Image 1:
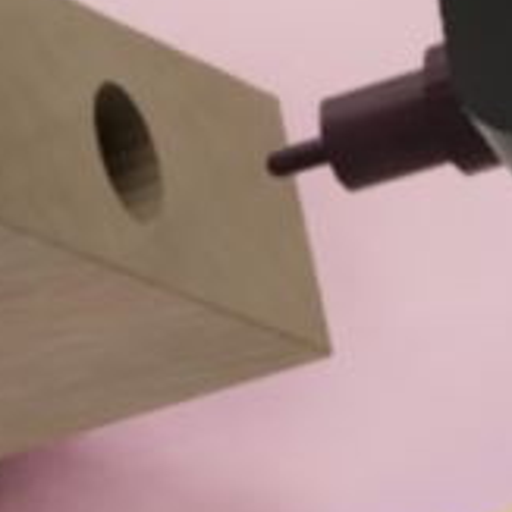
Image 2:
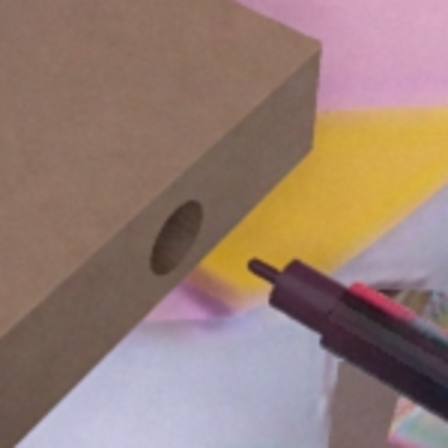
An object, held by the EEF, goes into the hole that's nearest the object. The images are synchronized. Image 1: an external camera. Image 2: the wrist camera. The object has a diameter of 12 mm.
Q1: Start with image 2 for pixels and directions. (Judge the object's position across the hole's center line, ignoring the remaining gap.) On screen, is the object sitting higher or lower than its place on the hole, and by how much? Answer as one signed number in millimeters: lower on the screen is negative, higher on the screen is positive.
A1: +2.3 mm
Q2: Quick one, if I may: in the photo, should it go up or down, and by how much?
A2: Down, 2.3 mm
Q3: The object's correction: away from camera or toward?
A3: Toward the camera.
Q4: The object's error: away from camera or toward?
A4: Away from the camera.
